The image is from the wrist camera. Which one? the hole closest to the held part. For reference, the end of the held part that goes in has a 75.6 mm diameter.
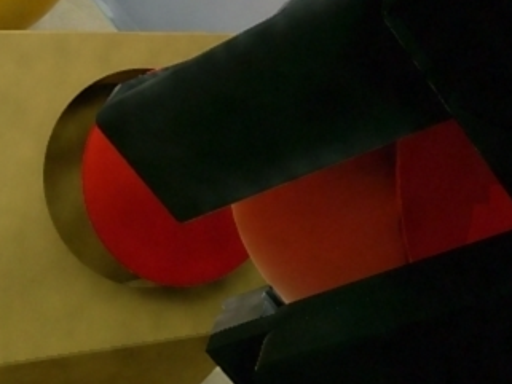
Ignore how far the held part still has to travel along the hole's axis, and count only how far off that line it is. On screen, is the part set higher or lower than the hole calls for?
lower
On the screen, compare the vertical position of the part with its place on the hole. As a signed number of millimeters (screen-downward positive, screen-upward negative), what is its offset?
+2 mm
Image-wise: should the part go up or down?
Up
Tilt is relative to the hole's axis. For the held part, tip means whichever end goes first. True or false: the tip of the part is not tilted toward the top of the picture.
False
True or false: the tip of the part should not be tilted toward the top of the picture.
True
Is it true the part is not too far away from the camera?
No
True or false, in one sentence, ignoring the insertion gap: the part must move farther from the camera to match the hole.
False, it must not move farther from the camera.
